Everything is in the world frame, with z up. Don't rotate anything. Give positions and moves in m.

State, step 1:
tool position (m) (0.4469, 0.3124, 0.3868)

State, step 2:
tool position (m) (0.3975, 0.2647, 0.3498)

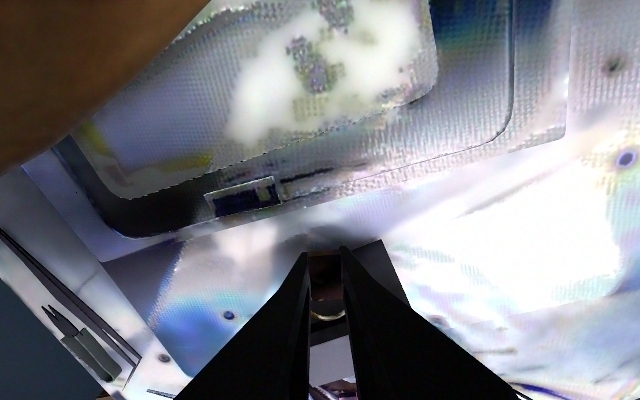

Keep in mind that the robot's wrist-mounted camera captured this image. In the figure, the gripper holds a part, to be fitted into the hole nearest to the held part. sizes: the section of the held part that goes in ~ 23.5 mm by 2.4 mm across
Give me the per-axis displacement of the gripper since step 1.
(-0.0494, -0.0477, -0.0370)
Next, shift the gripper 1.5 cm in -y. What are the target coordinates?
(0.3975, 0.2497, 0.3498)
